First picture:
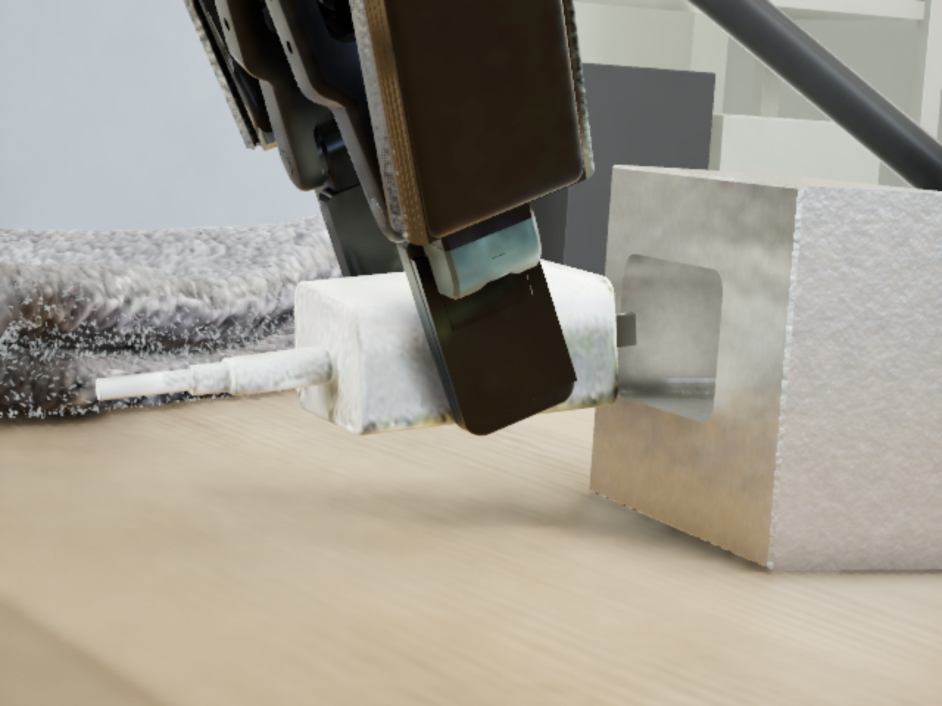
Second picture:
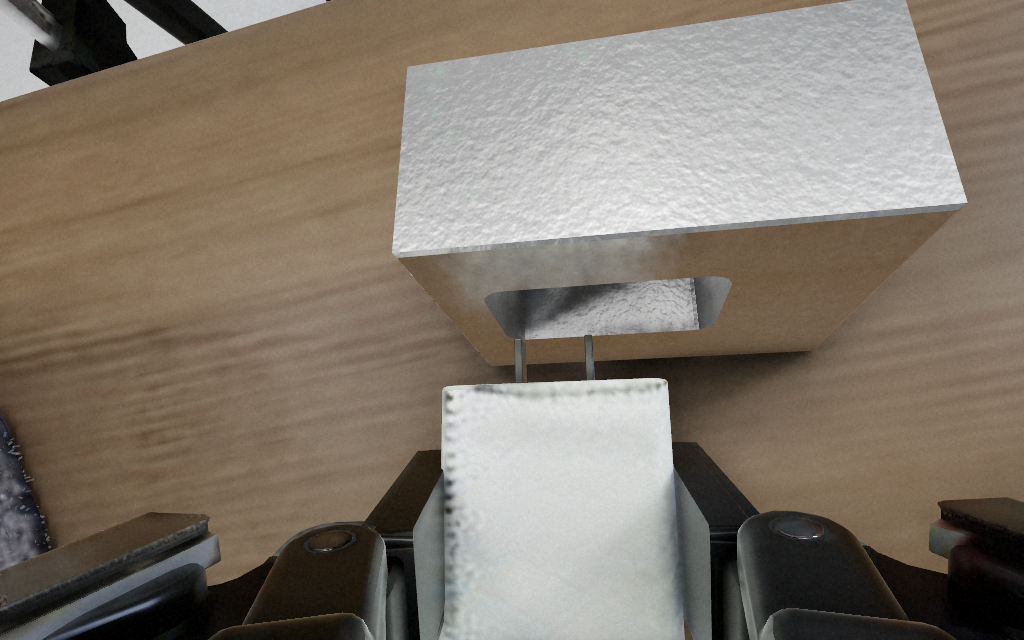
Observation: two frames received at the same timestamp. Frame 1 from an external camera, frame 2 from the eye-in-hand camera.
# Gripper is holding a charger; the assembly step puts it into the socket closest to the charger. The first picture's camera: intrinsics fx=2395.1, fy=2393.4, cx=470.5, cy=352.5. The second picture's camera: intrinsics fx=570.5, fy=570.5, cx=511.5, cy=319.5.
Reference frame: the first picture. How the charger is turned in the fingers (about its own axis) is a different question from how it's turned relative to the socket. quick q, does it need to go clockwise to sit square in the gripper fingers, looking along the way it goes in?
yes

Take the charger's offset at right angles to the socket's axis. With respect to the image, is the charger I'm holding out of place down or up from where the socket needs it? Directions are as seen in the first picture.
up

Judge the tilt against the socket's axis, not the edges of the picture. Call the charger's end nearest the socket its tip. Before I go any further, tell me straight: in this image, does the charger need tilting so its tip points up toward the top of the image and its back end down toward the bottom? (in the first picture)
No

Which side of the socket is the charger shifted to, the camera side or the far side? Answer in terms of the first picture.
The far side, 9.5 mm.

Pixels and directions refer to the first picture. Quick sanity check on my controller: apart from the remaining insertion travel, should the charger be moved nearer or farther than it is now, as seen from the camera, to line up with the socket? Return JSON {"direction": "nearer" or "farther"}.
{"direction": "nearer"}
